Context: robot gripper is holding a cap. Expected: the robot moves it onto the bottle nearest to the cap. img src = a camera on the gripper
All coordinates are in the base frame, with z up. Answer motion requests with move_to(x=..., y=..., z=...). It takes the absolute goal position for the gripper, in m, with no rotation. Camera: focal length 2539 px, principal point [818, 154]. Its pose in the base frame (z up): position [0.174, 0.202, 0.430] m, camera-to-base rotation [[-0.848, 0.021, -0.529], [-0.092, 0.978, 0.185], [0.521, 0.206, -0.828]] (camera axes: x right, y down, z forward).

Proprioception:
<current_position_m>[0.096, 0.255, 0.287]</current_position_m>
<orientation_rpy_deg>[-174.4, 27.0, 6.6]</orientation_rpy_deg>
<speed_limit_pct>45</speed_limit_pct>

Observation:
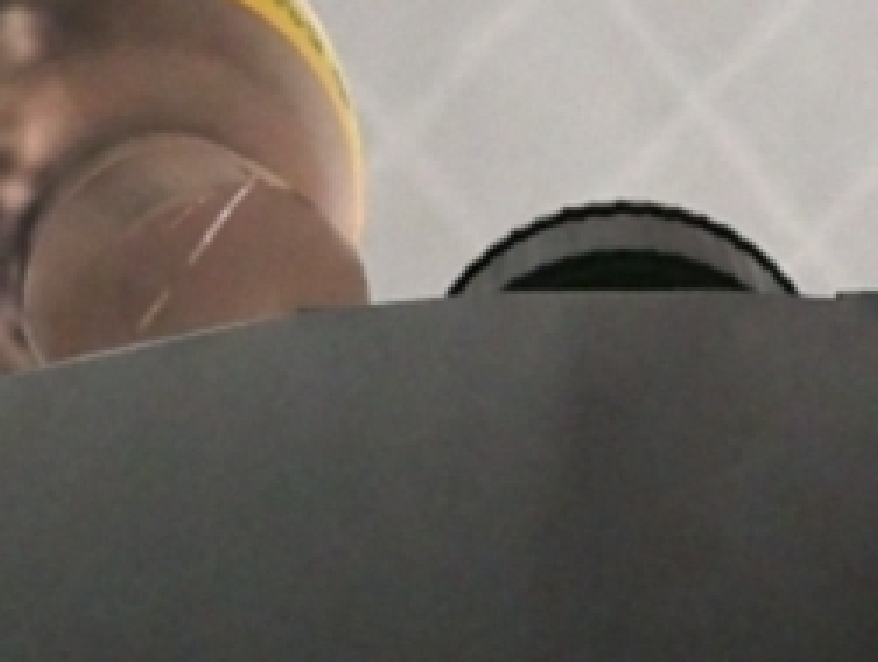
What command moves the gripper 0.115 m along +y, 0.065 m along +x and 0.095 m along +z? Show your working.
Now at [0.096, 0.255, 0.287]
Move by [0.065, 0.115, 0.095]
x: 0.096 + 0.065 = 0.161
y: 0.255 + 0.115 = 0.370
z: 0.287 + 0.095 = 0.382
Final answer: move_to(x=0.161, y=0.370, z=0.382)

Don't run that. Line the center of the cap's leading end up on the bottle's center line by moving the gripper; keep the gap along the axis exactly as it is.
move_to(x=0.111, y=0.259, z=0.287)

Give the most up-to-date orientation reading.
[-174.4, 27.0, 6.6]
